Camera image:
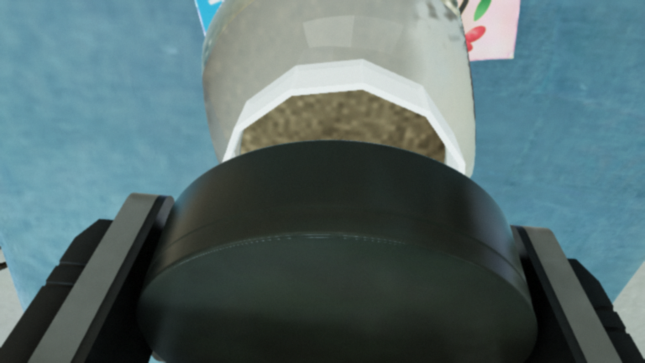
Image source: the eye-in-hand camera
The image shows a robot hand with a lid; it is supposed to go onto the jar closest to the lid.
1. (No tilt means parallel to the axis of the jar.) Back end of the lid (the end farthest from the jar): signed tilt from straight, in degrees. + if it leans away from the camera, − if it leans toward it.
12°
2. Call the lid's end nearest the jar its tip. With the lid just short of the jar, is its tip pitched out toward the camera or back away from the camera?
Out toward the camera
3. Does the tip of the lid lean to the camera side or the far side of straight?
It leans to the camera side, by 12°.
